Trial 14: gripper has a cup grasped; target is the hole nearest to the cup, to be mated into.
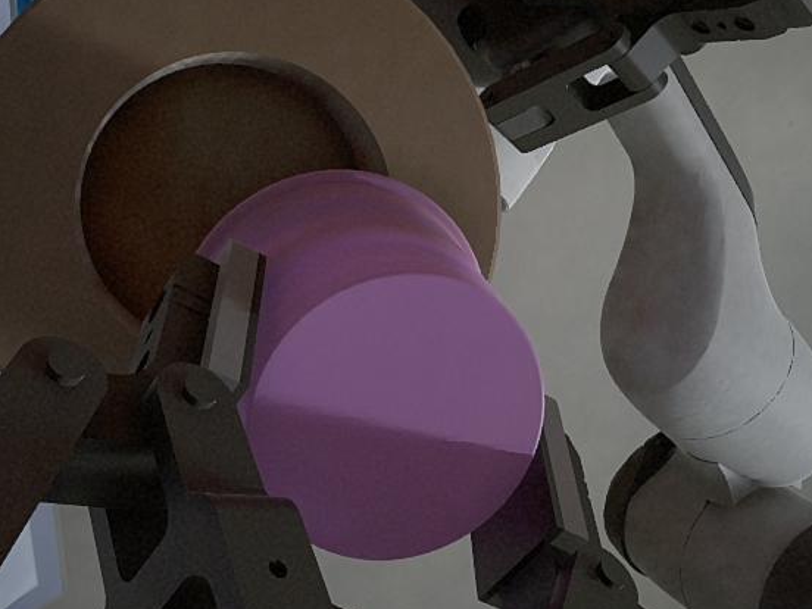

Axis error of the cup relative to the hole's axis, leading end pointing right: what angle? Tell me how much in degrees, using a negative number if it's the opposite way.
-1

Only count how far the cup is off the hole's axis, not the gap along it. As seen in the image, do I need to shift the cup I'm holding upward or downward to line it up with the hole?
upward

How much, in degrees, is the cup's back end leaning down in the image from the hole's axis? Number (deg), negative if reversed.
+8

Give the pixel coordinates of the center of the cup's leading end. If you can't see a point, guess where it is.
(333, 325)

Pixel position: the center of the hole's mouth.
(238, 213)

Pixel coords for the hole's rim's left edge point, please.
(74, 216)

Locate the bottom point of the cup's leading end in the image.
(329, 469)

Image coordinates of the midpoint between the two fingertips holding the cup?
(371, 363)

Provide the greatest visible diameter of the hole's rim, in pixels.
319 px

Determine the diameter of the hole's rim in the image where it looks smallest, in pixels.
316 px

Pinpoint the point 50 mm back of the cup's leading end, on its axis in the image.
(394, 412)

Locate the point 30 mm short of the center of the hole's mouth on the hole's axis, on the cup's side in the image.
(256, 223)

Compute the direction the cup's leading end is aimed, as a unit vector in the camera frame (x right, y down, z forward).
[-0.22, -0.25, 0.94]

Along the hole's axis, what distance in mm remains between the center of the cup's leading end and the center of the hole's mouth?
Unclear when looking along the axis: about 0 to 11 mm. A look from the side would help.

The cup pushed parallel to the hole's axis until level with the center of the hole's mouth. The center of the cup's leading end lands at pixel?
(326, 319)
